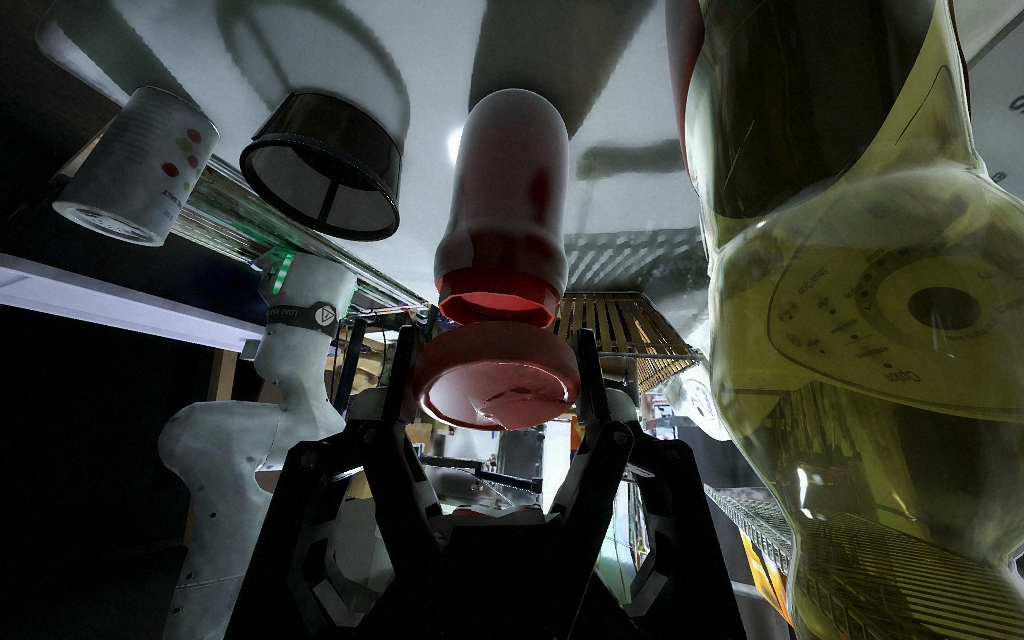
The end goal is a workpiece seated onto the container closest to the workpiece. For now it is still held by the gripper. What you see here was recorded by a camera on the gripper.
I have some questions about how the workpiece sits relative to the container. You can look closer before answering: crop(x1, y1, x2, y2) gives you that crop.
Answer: crop(430, 170, 710, 450)
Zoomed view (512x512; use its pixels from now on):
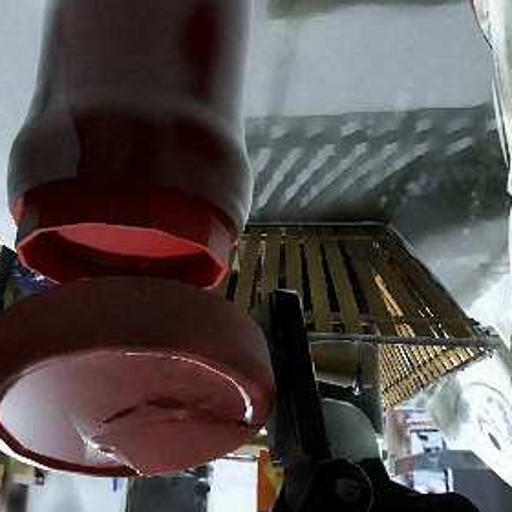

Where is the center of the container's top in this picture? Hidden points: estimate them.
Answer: (121, 267)

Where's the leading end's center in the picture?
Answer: (123, 368)

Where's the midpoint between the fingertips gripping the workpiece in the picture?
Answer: (124, 273)

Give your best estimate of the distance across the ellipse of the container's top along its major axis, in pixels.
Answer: 212

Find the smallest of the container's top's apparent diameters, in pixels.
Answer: 72

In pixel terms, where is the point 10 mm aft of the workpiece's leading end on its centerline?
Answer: (123, 408)

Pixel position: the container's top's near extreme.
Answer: (124, 225)

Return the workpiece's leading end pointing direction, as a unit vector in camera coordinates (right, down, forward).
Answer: [-0.04, -0.75, 0.66]

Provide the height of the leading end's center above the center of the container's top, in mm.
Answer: 30.6

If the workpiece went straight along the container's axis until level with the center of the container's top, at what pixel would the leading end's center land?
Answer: (136, 244)

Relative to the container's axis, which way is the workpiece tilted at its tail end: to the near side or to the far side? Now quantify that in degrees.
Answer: 22.3 deg to the near side

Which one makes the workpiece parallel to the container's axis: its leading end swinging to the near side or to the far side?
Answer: Near side

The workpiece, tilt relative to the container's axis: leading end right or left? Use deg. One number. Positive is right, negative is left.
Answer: -5.3

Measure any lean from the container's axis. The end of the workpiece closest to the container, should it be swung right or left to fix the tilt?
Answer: It should be swung right.

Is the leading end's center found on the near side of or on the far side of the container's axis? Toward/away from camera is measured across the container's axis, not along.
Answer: Near side
